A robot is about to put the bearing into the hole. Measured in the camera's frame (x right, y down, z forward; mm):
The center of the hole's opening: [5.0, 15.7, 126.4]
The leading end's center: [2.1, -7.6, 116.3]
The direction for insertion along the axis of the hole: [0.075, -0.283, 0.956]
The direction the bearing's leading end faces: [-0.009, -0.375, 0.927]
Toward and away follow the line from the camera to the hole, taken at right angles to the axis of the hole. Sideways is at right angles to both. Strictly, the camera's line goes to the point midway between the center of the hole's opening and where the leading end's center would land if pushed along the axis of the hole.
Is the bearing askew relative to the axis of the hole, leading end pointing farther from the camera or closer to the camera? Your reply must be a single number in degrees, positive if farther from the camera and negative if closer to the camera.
-5
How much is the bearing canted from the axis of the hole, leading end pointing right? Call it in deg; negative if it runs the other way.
-5
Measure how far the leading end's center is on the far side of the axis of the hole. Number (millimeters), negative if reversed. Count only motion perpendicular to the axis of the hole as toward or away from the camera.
-24.7
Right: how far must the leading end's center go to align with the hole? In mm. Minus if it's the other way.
6.0
